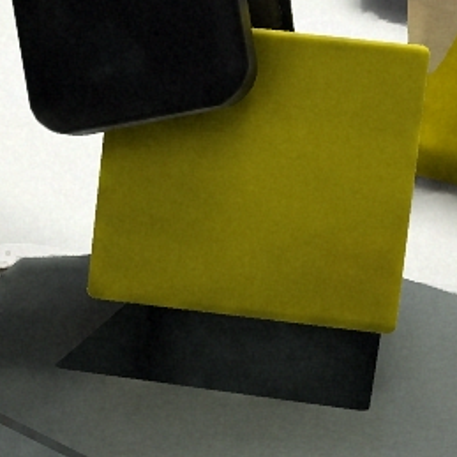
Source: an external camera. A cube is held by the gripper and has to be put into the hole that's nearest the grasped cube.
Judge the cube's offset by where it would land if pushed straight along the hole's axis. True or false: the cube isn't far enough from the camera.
False
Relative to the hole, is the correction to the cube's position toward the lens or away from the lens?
Toward the lens
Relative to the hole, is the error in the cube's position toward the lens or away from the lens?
Away from the lens
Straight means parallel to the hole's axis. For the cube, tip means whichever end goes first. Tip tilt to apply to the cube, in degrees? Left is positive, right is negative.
-3°
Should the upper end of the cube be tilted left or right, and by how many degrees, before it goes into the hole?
Left, 3 degrees
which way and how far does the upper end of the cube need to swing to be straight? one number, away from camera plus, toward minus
-12°
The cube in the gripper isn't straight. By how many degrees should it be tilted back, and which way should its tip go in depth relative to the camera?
12°, tip away from the camera
